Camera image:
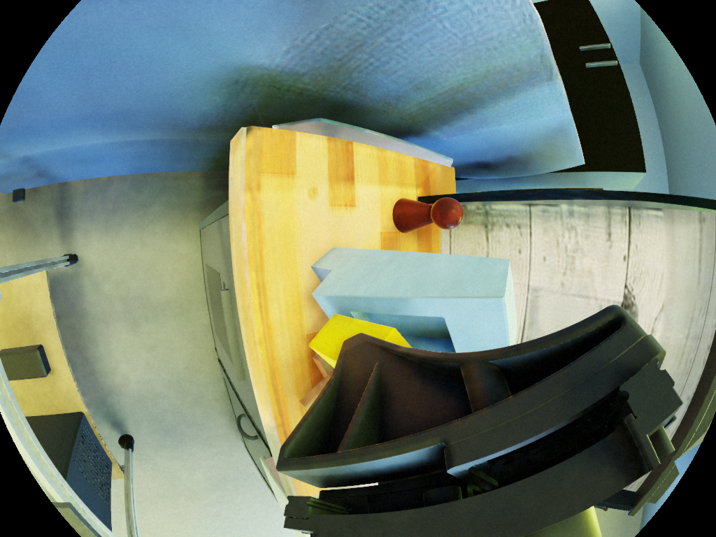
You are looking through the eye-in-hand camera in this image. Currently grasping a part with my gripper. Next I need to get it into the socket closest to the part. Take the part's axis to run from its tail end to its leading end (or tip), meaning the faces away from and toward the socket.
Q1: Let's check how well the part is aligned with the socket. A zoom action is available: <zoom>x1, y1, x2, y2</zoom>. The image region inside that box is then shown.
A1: <zoom>270, 230, 490, 450</zoom>
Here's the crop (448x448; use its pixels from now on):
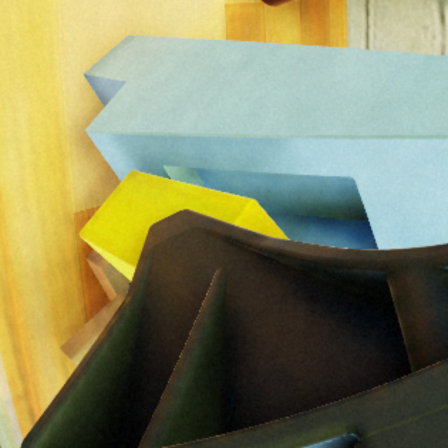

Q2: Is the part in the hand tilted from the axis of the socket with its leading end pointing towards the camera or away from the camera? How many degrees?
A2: towards, 12°

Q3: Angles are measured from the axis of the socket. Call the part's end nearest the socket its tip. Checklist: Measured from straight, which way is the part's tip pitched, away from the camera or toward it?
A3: The tip is pitched 12° toward the camera.

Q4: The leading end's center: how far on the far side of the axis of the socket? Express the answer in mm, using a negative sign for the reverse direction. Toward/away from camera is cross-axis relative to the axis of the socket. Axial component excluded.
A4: 4.2

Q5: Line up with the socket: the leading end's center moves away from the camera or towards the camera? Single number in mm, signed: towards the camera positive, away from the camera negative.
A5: 4.2

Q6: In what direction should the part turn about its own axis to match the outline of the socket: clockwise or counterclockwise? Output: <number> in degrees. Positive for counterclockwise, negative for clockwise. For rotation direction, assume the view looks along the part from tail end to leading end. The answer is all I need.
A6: -9

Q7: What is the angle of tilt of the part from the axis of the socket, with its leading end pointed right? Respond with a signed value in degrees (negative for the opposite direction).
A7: 6

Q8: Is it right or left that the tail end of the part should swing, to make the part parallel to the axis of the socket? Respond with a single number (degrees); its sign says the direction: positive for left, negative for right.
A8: -6

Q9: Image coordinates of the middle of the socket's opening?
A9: (266, 208)

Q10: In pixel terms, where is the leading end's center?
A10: (212, 211)

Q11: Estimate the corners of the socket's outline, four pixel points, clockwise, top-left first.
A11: (162, 165), (353, 177), (379, 251), (204, 228)

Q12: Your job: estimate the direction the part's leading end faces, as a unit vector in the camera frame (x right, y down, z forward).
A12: [0.59, -0.69, 0.41]

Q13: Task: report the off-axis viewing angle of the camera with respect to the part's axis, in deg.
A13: 75°

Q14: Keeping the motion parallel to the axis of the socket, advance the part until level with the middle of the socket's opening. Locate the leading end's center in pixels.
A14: (223, 193)

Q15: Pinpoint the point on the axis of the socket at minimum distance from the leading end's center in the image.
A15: (256, 228)
